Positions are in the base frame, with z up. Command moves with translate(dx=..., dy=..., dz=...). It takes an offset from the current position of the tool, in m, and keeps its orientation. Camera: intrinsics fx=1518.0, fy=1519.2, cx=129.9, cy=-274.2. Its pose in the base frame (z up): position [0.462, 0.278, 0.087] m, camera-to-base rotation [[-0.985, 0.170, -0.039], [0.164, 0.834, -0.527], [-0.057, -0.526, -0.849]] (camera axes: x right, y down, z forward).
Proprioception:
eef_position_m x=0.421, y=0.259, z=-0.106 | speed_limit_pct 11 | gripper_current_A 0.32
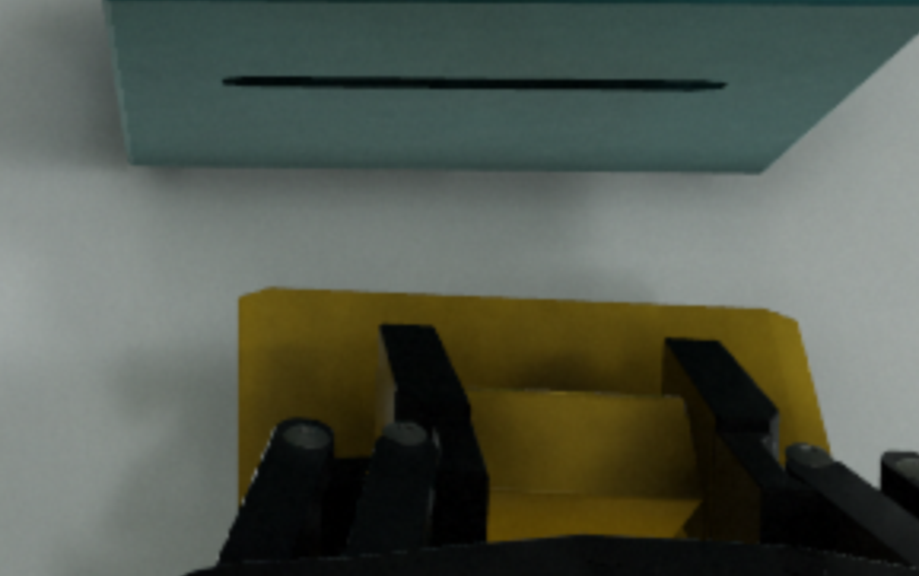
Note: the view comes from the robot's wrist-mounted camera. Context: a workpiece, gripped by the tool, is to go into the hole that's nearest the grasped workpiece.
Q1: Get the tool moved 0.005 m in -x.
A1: translate(dx=-0.005, dy=0.000, dz=0.000)
